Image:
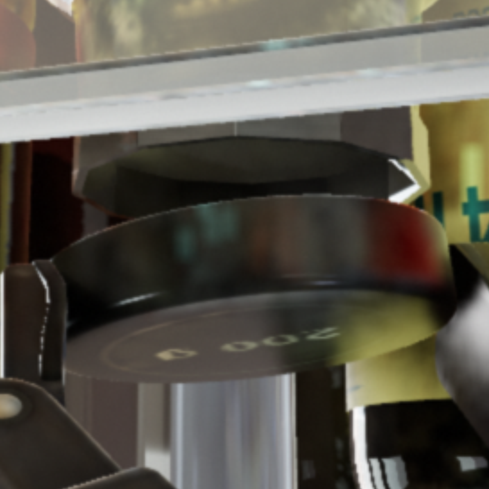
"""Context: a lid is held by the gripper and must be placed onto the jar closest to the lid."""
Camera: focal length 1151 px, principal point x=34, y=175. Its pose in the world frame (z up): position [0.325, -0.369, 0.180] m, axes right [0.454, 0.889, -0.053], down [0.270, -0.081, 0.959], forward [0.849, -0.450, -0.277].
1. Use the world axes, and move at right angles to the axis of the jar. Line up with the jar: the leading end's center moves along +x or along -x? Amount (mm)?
0.3 mm +x

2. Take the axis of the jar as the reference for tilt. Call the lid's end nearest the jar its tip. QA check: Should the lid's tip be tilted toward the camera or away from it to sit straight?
The tip should be tilted 4° toward the camera.

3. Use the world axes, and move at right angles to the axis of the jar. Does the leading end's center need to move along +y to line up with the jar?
Yes

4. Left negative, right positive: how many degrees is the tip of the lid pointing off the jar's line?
-8°

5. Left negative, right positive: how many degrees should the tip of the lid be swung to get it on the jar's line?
8°

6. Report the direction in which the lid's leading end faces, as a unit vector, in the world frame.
[0.03, -0.15, -0.99]

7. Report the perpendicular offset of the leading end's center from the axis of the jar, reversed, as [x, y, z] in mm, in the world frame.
[0.3, 1.2, 0.0]

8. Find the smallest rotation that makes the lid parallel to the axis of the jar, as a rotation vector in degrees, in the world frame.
[9, 1, 0]

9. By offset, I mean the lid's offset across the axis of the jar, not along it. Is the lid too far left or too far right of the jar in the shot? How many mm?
Left, 1.2 mm

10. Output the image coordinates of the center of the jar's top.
x=244, y=192

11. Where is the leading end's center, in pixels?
x=236, y=263

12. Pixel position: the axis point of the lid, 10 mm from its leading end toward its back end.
x=245, y=330

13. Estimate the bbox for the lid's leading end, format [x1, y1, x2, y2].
[38, 193, 444, 315]

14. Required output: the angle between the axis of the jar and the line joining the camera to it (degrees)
74

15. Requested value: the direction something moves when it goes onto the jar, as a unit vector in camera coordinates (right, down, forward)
[0.05, -0.96, 0.28]

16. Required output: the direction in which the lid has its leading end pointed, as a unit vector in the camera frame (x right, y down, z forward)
[-0.07, -0.93, 0.36]

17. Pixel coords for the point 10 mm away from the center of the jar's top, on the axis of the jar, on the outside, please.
x=244, y=258

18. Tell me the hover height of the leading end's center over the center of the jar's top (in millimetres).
10.9

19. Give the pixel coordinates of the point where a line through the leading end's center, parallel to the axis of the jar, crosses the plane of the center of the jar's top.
x=236, y=192

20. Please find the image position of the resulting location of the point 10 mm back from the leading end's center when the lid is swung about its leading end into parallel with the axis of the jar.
x=236, y=331
